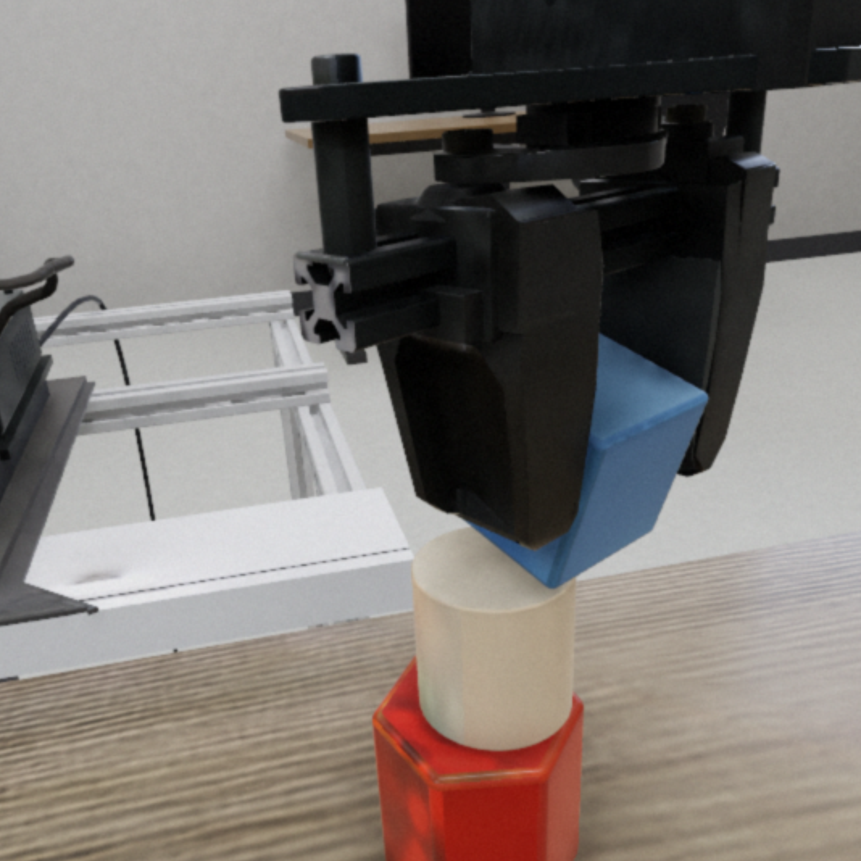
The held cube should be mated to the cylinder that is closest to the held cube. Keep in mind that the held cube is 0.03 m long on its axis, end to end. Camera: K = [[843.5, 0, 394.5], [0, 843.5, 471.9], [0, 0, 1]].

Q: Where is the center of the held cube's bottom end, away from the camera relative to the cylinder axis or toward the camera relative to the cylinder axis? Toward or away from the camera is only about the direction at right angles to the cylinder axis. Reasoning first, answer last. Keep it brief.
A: Bottom at (544, 515), cylinder at (492, 562)
Gap along the axis ≈ 4.3 mm
Pushed straight on, it lands at (544, 536)
Its miss has a component of 26.9 px away from the camera
Scale that way ≈ 2.82 px/mm
Offset = 26.9 / 2.82 = 9.5 mm
Answer: Away
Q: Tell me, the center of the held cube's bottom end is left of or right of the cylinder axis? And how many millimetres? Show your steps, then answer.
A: Bottom at (544, 515), cylinder at (492, 562)
Gap along the axis ≈ 4.3 mm
Pushed straight on, it lands at (544, 536)
Its miss has a component of 51.8 px right
Scale that way ≈ 5.63 px/mm
Offset = 51.8 / 5.63 = 9.2 mm
Answer: Right, 9.2 mm
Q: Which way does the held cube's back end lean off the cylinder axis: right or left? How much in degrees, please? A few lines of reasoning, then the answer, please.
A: Bottom at (544, 515)
10 mm back along its center line: (558, 472)
If it were straight, that would be at (545, 465)
The difference has a component of 12.9 px right
At about 5.79 px/mm, that's 12.9 / 5.79 = 2.2 mm
Its back end leans asin(2.2 / 10) = 13° that way, so its bottom points left
Answer: Right, 13°
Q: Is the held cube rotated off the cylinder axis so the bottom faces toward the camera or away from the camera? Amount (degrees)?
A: Away, 11°
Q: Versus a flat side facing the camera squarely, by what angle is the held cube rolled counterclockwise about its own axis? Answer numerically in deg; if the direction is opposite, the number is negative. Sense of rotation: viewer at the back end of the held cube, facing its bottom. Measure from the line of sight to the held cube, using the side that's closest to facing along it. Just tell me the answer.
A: -30
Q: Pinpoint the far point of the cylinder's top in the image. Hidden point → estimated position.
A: (494, 523)
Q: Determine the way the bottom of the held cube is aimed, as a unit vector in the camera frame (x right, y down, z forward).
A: [-0.14, 0.79, 0.60]
